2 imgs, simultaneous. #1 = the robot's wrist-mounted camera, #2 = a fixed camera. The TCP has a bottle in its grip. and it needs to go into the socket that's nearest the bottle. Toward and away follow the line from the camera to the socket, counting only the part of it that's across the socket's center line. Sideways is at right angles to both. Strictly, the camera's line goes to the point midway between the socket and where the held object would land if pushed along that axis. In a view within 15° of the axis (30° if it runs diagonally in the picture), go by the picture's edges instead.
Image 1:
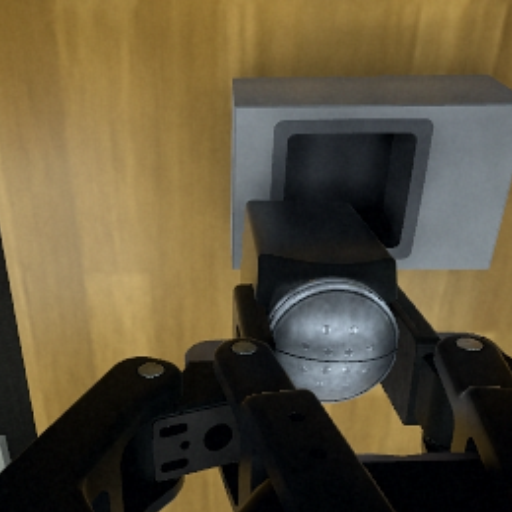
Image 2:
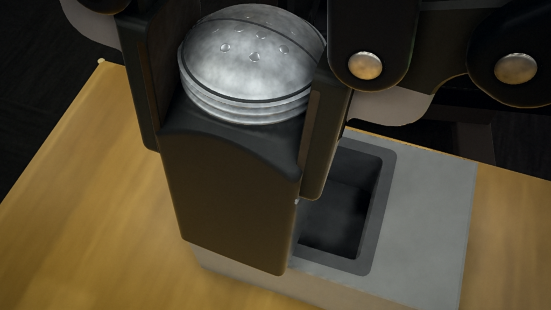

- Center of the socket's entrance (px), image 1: (346, 193)
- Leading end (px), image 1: (293, 250)
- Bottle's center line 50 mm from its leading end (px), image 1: (320, 318)
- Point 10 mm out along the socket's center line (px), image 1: (351, 206)
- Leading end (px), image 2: (251, 213)
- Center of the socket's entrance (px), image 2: (314, 190)
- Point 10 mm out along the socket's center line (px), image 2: (316, 176)
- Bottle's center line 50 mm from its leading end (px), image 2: (253, 102)
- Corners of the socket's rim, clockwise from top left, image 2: (278, 129), (384, 158), (358, 262), (239, 225)
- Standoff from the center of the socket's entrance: 6.1 mm
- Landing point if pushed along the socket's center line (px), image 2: (252, 221)
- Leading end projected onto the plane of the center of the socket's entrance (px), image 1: (291, 241)
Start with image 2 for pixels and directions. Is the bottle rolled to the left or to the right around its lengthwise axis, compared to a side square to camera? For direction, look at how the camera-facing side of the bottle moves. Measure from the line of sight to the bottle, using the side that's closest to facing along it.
Left
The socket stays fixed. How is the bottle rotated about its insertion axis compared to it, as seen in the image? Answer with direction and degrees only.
clockwise 3 degrees
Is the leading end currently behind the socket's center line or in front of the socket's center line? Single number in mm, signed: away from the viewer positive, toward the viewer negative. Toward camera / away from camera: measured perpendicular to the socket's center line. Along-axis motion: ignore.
-10.8
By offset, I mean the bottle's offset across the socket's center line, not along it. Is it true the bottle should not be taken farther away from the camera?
No
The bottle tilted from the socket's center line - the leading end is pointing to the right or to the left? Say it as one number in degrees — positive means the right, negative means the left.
-4
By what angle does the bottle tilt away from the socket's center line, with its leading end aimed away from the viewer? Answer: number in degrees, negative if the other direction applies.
-7
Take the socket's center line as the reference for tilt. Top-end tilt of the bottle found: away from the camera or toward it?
The top end is tilted 7° away from the camera.
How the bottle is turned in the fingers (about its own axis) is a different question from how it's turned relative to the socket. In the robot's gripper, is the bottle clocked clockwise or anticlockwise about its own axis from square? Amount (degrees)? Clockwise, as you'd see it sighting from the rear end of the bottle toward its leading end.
Clockwise, 2°
